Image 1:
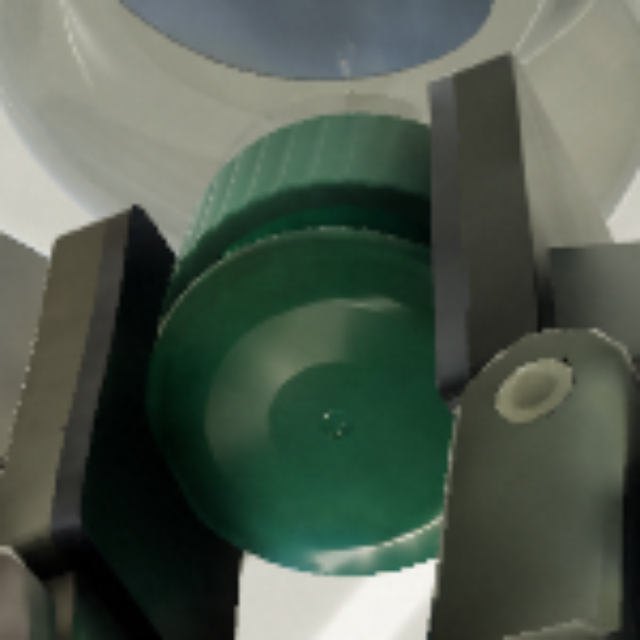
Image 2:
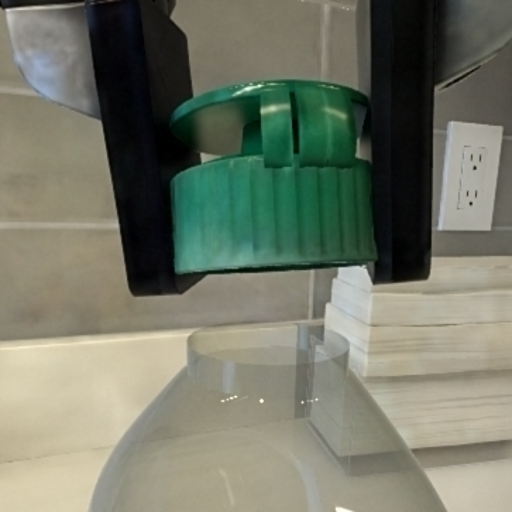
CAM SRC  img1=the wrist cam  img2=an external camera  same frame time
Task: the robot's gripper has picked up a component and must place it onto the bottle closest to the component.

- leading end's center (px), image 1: (364, 279)
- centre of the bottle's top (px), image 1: (348, 208)
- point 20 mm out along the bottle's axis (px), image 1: (364, 341)
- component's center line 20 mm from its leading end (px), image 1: (339, 409)
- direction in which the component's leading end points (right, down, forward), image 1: [0.03, -0.33, 0.94]
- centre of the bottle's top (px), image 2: (267, 367)
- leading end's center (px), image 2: (280, 268)
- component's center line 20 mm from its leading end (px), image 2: (272, 124)
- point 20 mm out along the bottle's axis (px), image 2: (271, 228)
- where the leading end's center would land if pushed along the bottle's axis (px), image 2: (277, 364)
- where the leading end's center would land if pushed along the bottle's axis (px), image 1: (352, 188)
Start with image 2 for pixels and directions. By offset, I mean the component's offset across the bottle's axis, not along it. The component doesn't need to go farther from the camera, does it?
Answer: No, it doesn't.
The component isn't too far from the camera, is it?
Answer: Yes, it is.
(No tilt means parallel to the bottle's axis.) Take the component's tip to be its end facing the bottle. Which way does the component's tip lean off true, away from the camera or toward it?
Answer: Toward
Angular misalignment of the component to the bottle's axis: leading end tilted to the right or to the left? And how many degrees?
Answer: right, 4.8 deg
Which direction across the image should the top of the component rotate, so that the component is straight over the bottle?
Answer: Right
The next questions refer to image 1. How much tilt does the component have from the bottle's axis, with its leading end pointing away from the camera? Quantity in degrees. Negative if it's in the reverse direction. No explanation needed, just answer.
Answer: 6.3
